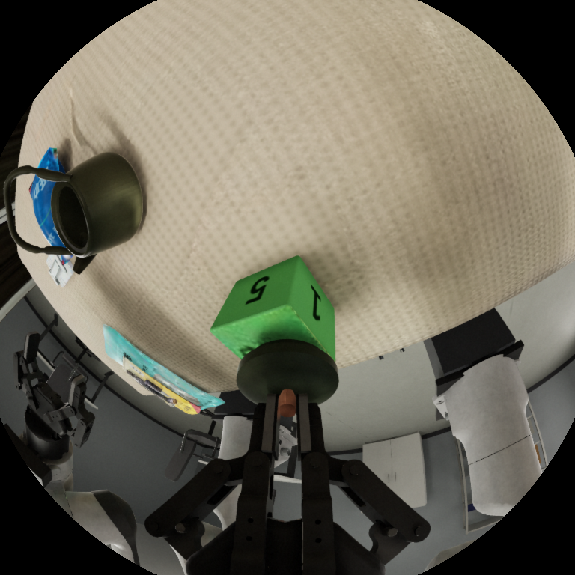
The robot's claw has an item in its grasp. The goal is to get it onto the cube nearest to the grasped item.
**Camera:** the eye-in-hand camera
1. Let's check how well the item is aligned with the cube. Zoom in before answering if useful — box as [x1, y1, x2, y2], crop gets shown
[160, 190, 460, 490]
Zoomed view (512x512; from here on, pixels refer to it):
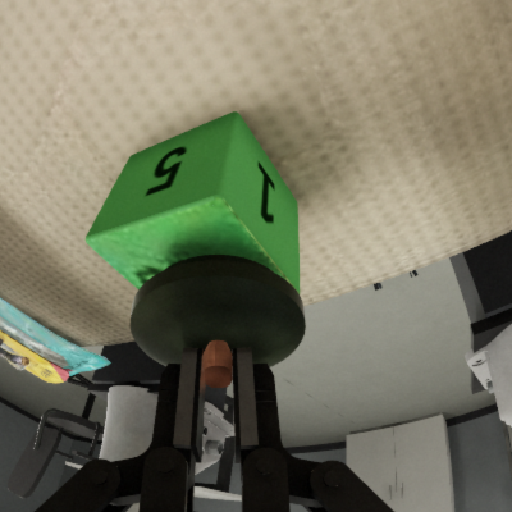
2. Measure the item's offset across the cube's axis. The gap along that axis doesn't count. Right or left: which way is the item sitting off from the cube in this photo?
right
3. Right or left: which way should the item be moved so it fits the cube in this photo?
left
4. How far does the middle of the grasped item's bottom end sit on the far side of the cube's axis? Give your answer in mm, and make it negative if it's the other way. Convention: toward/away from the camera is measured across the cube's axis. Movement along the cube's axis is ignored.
1.4
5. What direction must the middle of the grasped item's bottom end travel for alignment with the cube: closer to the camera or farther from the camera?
closer
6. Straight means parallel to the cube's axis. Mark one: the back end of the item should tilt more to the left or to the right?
left
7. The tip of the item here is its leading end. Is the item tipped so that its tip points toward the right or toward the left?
Its tip points toward the left.
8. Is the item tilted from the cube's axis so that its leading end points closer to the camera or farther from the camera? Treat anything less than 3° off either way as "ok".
farther
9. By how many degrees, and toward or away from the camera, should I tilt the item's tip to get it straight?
8 degrees, toward the camera.
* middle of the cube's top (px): (191, 273)
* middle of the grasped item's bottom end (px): (218, 305)
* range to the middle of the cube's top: 15.7 cm
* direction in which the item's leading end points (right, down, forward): [0.02, -0.48, 0.88]
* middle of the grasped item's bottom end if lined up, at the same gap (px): (186, 297)
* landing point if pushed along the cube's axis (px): (222, 282)
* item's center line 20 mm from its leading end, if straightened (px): (210, 349)
